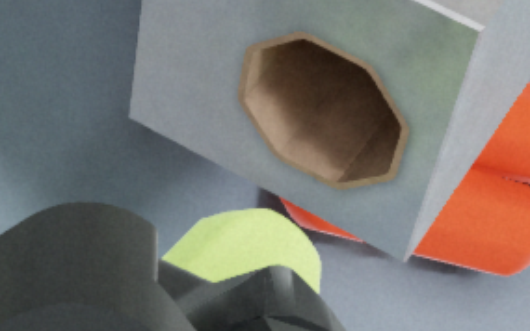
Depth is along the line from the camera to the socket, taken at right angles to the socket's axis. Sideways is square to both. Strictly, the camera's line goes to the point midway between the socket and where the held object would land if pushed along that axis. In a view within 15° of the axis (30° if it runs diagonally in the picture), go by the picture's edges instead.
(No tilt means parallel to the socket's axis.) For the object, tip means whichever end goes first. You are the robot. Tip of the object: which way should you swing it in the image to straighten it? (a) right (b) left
b
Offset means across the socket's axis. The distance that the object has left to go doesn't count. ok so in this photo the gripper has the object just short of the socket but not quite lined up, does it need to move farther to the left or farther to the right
farther to the left
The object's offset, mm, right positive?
6.4 mm
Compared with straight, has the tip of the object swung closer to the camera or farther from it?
closer
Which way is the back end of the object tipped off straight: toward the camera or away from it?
The back end is tipped away from the camera.
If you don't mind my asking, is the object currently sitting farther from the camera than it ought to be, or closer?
farther
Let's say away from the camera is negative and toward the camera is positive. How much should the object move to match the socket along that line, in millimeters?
+7.8 mm
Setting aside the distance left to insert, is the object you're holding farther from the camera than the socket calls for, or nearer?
Farther
